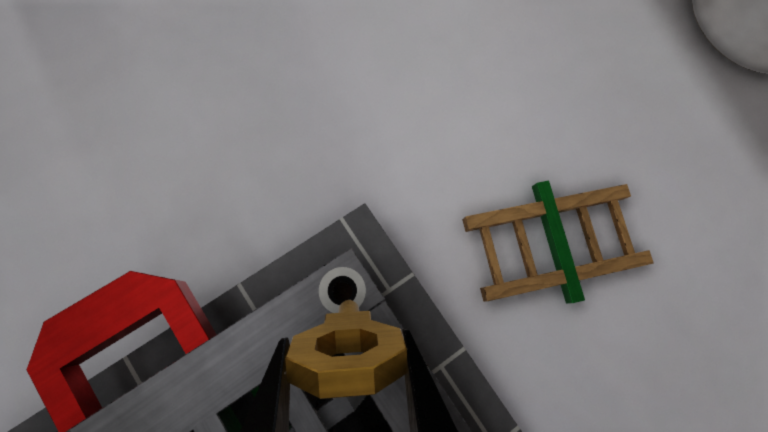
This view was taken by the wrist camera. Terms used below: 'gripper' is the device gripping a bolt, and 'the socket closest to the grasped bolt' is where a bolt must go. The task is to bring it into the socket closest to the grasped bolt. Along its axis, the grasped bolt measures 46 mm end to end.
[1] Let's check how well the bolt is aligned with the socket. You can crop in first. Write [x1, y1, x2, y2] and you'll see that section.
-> [300, 240, 410, 350]
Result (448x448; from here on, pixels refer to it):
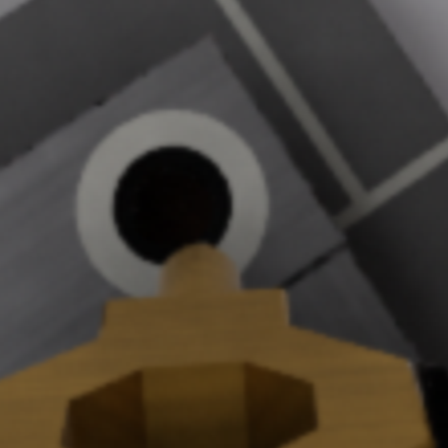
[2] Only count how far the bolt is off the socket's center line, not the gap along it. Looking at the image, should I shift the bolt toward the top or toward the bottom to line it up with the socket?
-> Shift it toward the top of the image.
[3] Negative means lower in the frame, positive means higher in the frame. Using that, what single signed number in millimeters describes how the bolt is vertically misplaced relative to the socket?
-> -4.8 mm
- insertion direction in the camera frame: [-0.08, 0.21, 0.97]
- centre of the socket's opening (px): (172, 206)
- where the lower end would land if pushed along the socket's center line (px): (199, 268)
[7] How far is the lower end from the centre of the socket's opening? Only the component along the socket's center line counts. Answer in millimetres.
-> Can't tell exactly when looking along the axis: about 0 to 11 mm. A side view would settle it.
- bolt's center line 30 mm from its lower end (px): (194, 445)
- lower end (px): (200, 266)
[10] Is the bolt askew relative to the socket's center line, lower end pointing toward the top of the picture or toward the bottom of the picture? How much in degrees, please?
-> up, 20 deg
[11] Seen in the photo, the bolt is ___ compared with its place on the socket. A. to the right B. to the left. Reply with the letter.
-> A
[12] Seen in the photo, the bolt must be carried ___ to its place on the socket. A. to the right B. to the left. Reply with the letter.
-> B
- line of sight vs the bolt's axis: 20 deg
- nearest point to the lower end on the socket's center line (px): (171, 200)
